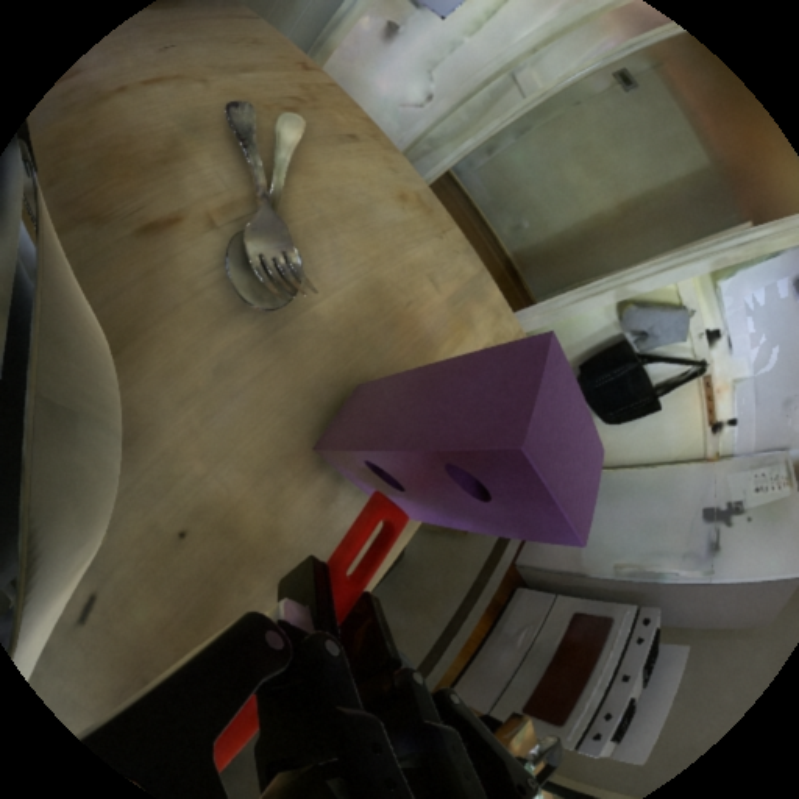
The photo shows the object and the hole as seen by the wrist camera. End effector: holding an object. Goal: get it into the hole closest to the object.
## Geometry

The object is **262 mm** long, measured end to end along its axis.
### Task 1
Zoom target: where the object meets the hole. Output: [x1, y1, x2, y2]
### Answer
[260, 420, 490, 650]
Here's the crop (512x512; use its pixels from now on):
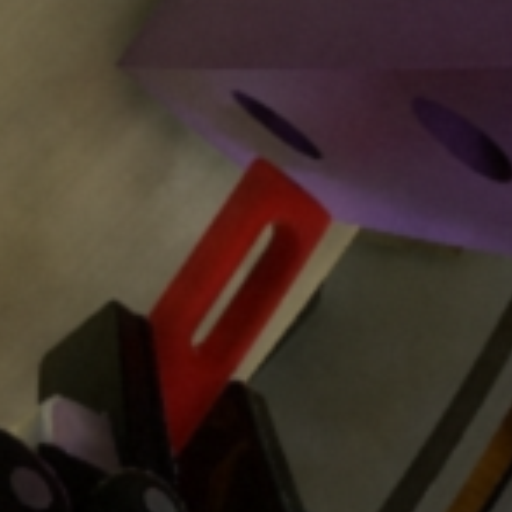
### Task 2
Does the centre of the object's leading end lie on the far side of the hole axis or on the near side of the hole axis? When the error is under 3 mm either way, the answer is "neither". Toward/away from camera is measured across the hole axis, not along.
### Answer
Far side
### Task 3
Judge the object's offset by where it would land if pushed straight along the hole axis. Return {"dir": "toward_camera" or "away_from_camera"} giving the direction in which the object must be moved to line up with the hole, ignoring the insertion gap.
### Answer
{"dir": "toward_camera"}
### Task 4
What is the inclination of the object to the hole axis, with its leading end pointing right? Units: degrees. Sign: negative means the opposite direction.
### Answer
4
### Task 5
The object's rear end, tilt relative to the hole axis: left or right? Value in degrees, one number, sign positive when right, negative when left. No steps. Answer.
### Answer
-4
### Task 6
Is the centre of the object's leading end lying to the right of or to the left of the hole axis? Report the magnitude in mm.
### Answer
Right, 8.5 mm
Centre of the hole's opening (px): [279, 127]
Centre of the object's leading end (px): [300, 185]
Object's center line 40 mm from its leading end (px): [178, 364]
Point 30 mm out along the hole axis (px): [197, 269]
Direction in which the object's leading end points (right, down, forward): [0.52, -0.70, 0.49]
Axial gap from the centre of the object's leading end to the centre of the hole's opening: 6.6 mm
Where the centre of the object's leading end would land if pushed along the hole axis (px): [316, 156]
